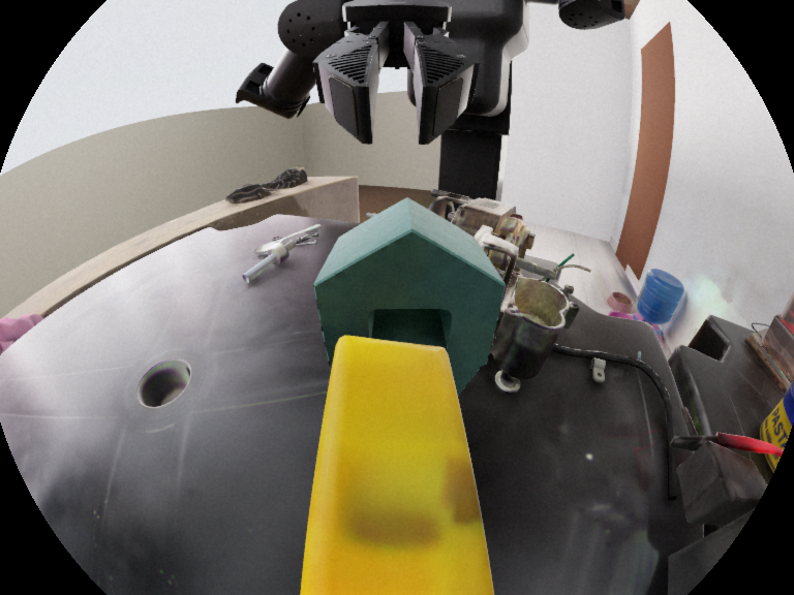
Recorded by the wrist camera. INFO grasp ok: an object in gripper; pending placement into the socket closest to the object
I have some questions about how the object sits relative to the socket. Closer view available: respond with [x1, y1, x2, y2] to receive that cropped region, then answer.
[170, 185, 580, 595]
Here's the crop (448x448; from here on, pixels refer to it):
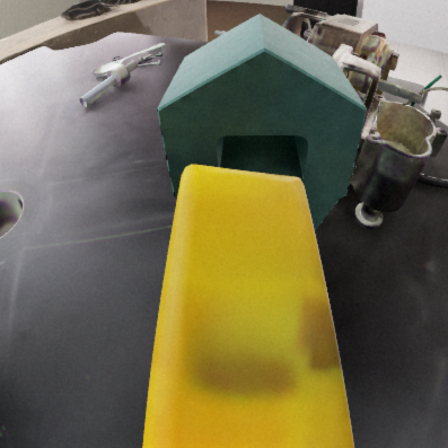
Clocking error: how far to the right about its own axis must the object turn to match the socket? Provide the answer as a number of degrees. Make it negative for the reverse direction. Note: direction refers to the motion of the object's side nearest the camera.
-11.6
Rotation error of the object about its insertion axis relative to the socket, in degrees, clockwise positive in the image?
+11.6
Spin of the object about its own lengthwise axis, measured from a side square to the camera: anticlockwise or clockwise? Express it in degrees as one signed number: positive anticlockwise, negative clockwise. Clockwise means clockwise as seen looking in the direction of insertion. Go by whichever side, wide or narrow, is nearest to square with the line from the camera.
-9.0
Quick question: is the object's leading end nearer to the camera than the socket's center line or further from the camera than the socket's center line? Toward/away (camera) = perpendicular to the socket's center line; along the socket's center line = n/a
Nearer
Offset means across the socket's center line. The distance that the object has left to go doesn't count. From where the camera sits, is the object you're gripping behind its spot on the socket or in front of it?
In front
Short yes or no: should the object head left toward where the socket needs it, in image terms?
No
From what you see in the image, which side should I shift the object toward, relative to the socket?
The right
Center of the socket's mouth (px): (262,159)
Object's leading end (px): (240,192)
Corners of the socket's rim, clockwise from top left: (215,135), (309,135), (303,180), (218,180)
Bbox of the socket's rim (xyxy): [215, 135, 309, 180]
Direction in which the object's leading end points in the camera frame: [0.00, -0.51, 0.86]
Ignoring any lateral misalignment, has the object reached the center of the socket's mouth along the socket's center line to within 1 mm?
No
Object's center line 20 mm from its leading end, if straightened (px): (237,292)
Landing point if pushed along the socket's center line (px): (242,124)
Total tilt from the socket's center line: 0.8°
